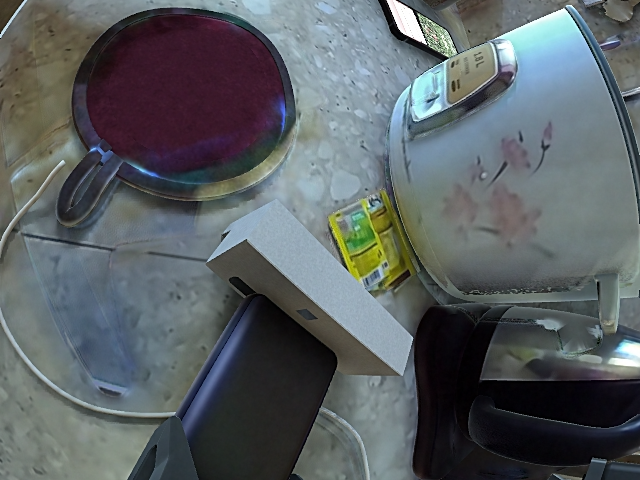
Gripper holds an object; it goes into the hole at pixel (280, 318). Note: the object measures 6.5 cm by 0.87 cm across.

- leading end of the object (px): [298, 325]
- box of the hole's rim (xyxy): [226, 275, 329, 351]
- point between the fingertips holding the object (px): [232, 457]
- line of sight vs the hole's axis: 68°
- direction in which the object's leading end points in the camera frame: [0.36, -0.69, 0.63]
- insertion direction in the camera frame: [0.38, -0.69, 0.62]
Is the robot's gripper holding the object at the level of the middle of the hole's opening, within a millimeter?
yes
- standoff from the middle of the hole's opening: 0.1 mm
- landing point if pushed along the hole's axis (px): [298, 325]
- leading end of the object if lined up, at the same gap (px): [280, 318]
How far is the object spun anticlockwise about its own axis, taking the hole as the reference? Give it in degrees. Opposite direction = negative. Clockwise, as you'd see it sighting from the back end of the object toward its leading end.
-1
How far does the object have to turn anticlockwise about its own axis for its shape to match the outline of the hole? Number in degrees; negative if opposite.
1
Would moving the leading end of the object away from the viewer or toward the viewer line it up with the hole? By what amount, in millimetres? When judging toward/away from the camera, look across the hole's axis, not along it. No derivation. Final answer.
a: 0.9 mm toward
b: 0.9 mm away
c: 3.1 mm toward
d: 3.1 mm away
d
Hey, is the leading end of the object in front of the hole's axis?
yes
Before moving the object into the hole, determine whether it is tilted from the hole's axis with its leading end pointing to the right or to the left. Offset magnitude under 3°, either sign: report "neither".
neither
